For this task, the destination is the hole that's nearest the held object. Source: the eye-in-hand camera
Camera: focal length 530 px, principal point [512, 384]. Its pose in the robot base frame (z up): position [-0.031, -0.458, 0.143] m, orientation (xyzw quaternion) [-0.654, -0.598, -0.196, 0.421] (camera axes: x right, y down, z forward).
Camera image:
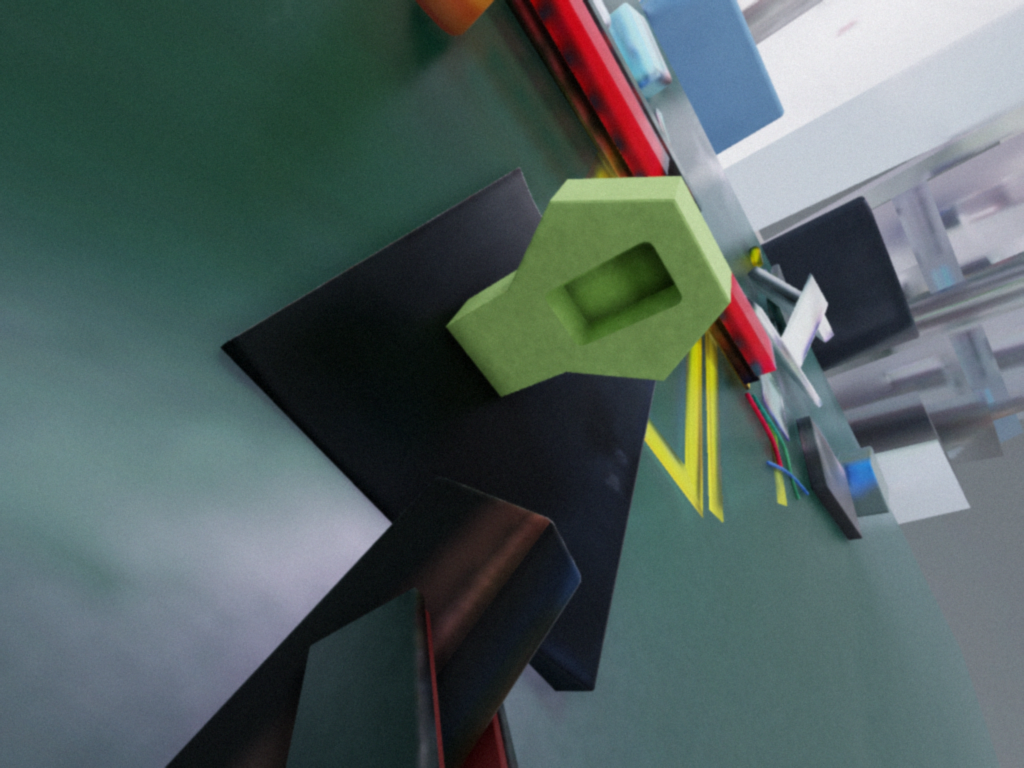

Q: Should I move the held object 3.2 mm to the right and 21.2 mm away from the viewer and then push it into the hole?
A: Not yet. That move goes the wrong way. Tilt the held object's back end 15° to the right and 15° toward the viewer, pivoting on its leading end. Roll it 16° anticlockwise, as seen from its back end. Move the held object 3.2 mm to the right and 21.2 mm toward the viewer. Then slide it straight in.

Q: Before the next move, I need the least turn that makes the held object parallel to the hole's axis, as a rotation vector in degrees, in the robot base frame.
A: [-16, -14, 2]

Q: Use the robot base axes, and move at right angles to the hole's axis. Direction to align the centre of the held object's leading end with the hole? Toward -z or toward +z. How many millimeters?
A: 18.4 mm +z

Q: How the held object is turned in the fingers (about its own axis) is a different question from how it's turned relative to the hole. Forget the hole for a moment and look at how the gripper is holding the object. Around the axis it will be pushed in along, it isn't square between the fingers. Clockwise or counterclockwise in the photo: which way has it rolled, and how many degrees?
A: clockwise, 6 degrees

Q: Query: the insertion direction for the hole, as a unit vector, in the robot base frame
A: [-0.67, 0.74, 0.00]
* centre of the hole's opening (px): [610, 298]
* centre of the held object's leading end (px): [507, 521]
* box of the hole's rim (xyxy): [542, 238, 685, 347]
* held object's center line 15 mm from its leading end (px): [470, 568]
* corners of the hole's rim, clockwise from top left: [542, 294], [649, 238], [685, 301], [578, 347]
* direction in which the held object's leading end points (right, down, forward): [0.60, -0.63, 0.50]
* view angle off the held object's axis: 71°
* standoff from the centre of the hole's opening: 89.2 mm
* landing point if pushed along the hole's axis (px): [583, 340]
